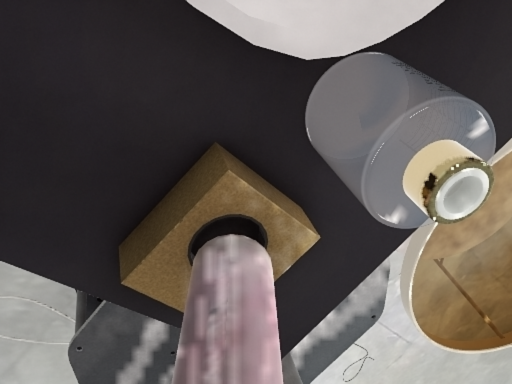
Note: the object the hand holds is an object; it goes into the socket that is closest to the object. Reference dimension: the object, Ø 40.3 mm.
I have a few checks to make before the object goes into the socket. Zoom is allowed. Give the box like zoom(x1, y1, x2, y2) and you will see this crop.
zoom(110, 74, 420, 384)
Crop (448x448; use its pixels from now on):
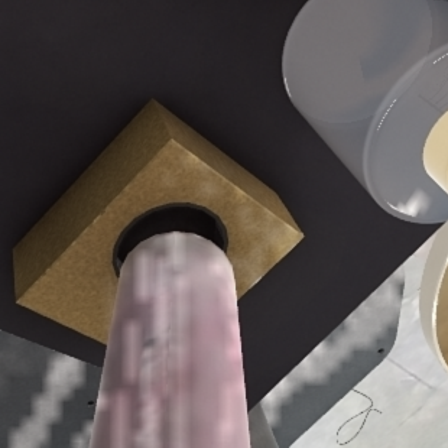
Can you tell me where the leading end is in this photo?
[177, 282]
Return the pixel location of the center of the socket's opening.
[171, 251]
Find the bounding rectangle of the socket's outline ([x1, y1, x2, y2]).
[117, 206, 223, 293]
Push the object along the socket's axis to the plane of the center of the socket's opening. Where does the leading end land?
[166, 251]
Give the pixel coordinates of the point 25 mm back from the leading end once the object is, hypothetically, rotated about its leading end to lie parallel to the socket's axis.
[195, 332]
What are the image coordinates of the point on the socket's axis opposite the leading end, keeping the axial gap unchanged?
[182, 282]
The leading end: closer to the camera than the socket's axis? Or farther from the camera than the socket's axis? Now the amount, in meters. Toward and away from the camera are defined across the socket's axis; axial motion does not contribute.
0.0009 m closer
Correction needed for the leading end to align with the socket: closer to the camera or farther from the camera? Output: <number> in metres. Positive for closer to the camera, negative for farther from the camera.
-0.0009
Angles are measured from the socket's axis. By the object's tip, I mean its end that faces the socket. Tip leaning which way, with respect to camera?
Away from the camera.
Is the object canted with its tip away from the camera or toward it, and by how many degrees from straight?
Tip away from the camera, 12°
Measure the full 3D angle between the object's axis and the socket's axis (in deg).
17
